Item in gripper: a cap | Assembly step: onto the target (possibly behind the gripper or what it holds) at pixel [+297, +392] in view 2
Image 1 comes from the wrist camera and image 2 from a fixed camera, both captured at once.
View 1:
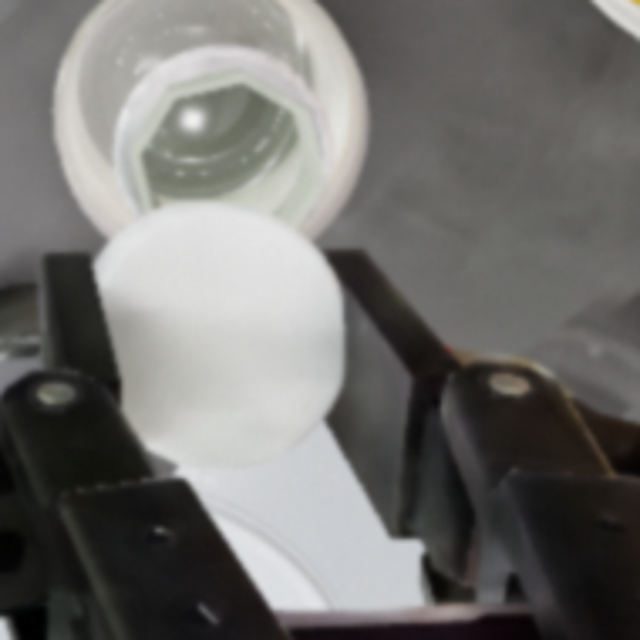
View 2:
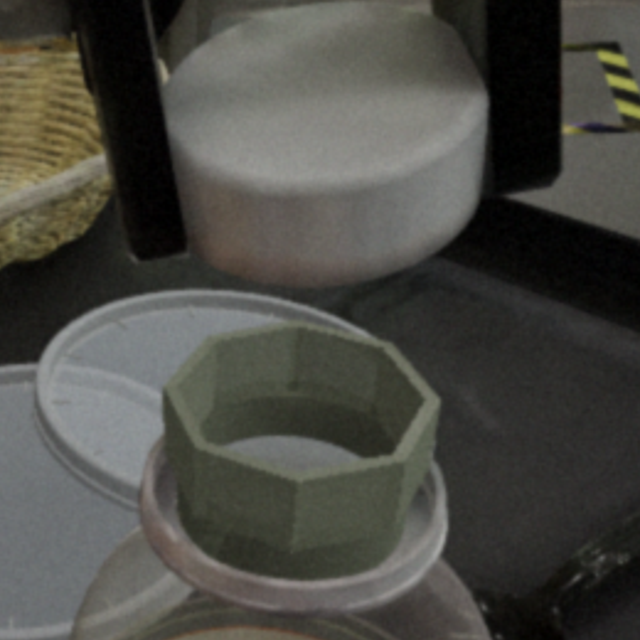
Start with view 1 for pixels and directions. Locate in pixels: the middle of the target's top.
(227, 170)
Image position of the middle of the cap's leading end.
(201, 325)
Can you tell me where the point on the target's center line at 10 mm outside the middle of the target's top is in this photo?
(232, 181)
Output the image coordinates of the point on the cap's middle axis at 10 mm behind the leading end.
(214, 332)
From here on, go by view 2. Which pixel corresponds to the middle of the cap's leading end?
(317, 185)
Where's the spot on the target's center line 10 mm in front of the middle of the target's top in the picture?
(302, 317)
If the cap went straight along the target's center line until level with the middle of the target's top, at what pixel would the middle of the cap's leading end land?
(309, 295)
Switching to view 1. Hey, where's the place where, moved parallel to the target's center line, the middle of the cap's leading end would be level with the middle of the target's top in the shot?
(196, 296)
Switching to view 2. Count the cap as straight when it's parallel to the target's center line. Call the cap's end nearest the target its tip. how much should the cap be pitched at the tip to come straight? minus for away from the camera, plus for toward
+12.5°
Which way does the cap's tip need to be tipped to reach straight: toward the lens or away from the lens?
Toward the lens, by 12.5°.
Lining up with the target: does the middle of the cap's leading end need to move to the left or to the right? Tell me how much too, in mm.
0.5 mm left
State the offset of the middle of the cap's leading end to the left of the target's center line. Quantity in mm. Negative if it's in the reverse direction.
-0.5
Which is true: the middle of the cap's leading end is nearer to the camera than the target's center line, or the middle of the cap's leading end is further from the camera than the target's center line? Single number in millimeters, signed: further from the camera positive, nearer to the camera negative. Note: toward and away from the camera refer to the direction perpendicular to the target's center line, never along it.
19.8
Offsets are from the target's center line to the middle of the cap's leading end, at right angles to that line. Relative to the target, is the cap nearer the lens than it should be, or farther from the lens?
Farther
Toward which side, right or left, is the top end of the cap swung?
left
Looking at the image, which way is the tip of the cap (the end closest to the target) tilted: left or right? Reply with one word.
right
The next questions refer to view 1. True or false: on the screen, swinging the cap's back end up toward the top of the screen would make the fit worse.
True
